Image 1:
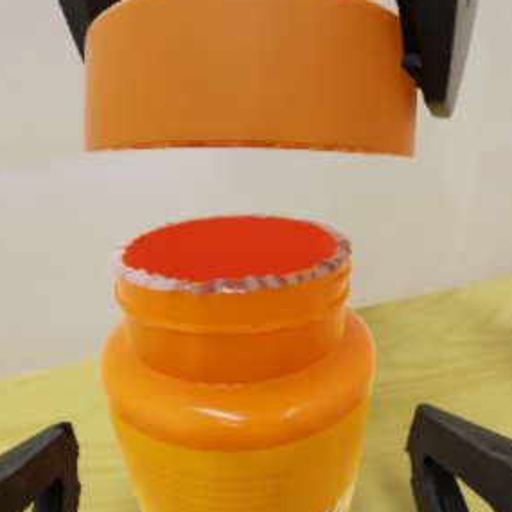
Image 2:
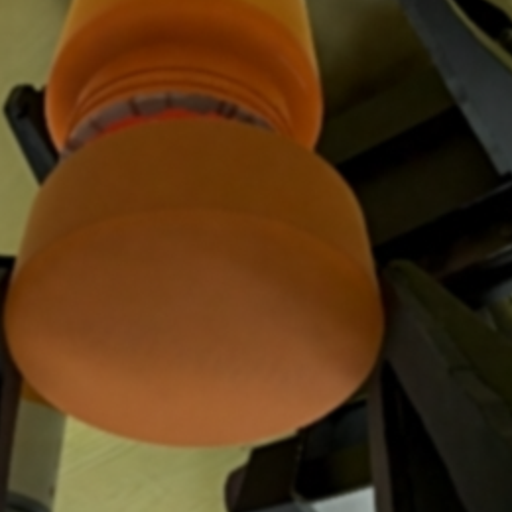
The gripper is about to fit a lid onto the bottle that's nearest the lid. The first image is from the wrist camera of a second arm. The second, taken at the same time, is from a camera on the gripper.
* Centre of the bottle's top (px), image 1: (231, 239)
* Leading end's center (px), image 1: (249, 146)
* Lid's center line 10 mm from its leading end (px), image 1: (250, 85)
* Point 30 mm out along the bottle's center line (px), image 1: (222, 56)
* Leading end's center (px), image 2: (195, 257)
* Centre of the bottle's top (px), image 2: (178, 192)
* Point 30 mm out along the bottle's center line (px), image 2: (169, 346)
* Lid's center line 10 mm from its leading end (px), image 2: (194, 308)
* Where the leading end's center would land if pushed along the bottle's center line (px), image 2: (198, 185)
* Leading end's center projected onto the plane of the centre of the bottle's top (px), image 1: (252, 239)

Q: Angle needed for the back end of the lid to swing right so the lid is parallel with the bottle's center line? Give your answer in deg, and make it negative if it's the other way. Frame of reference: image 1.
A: -3.4

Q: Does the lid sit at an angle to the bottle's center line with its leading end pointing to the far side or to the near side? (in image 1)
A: Near side

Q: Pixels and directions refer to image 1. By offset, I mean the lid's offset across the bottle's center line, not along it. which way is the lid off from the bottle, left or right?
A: right

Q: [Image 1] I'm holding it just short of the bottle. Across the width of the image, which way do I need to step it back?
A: To the left.
